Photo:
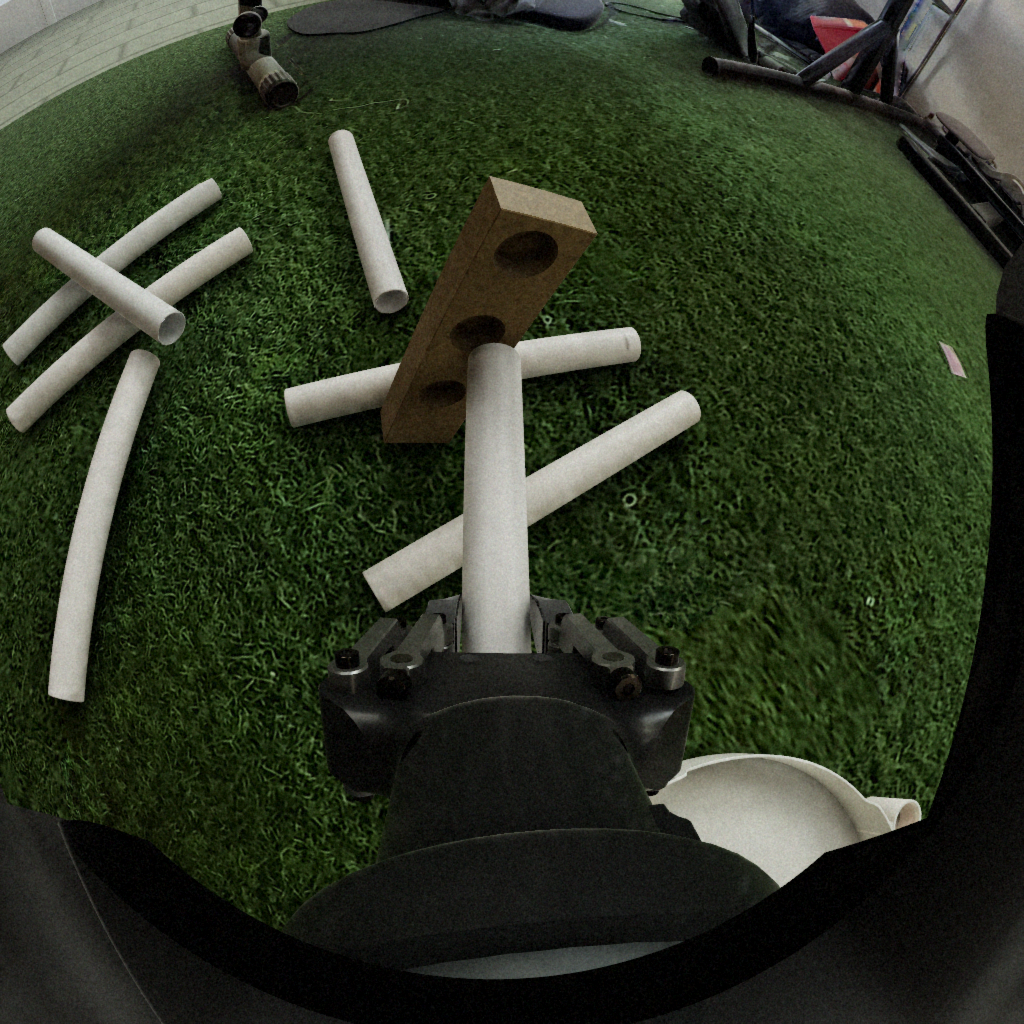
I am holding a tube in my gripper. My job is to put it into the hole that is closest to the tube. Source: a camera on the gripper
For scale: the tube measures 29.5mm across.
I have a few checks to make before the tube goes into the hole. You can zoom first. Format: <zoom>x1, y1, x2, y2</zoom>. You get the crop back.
<zoom>350, 240, 660, 550</zoom>
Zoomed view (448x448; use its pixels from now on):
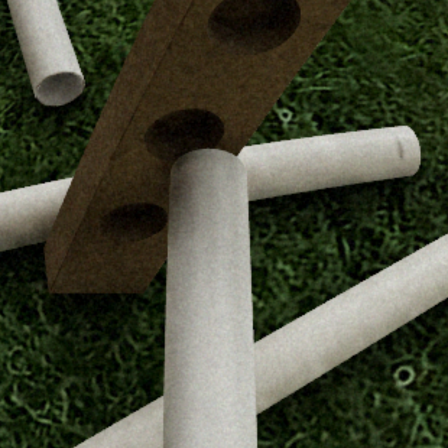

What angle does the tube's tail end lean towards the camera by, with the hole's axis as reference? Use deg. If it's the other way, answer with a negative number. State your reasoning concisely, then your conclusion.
If it were straight, the tube would be seen about 55° from end-on
It's seen about 48° from end-on
Its tail end leans 55 - 48 = 7° nearer to the camera, so its leading end points further from the camera
Answer: 7

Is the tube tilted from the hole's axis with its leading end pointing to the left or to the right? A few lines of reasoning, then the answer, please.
Leading end at (208, 174)
50 mm back along its center line: (208, 280)
If it were straight, that would be at (235, 285)
The difference has a component of 24.9 px to the left
At about 2.83 px/mm, that's 24.9 / 2.83 = 8.8 mm
Its tail end leans asin(8.8 / 50) = 10° that way, so its leading end points to the right
Answer: Right

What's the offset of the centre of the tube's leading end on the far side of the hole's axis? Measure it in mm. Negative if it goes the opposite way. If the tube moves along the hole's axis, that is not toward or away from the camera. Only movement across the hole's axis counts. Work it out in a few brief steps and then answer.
Leading end at (208, 174), hole at (184, 135)
Gap along the axis ≈ 5.9 mm
Pushed straight in, it lands at (205, 162)
Its miss has a component of 30.5 px further from the camera
Scale that way ≈ 1.56 px/mm
Offset = 30.5 / 1.56 = 19.6 mm
Answer: 19.6

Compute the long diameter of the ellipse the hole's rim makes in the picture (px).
82 px

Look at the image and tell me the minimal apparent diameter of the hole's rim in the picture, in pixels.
50 px

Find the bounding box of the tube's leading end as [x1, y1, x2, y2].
[170, 147, 246, 198]

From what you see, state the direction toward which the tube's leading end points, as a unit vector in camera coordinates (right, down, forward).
[-0.02, -0.90, 0.43]
